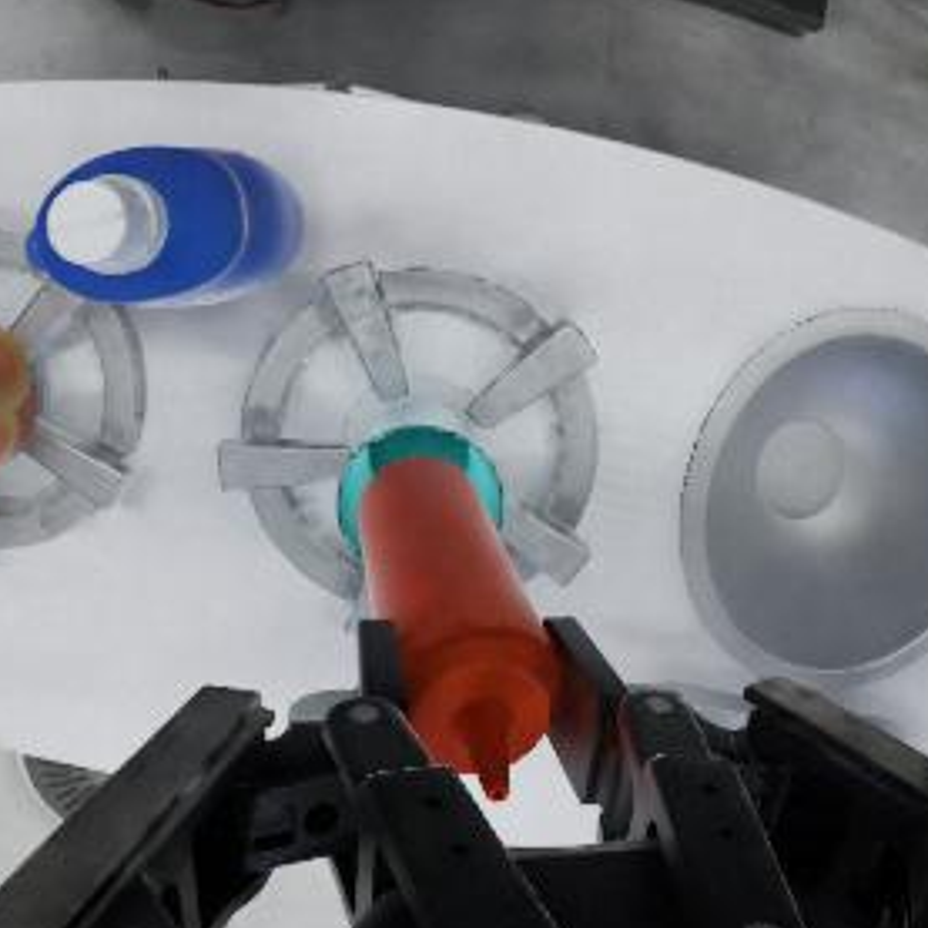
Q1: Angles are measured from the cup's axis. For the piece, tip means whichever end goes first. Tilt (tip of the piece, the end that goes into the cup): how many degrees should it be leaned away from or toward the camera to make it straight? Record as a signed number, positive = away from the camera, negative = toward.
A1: 7°

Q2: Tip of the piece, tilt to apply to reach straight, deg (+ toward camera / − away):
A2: -7°

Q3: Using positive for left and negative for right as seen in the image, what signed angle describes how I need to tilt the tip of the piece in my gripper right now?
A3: -7°

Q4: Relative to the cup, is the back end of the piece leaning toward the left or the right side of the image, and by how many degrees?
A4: Toward the right side, 7 degrees
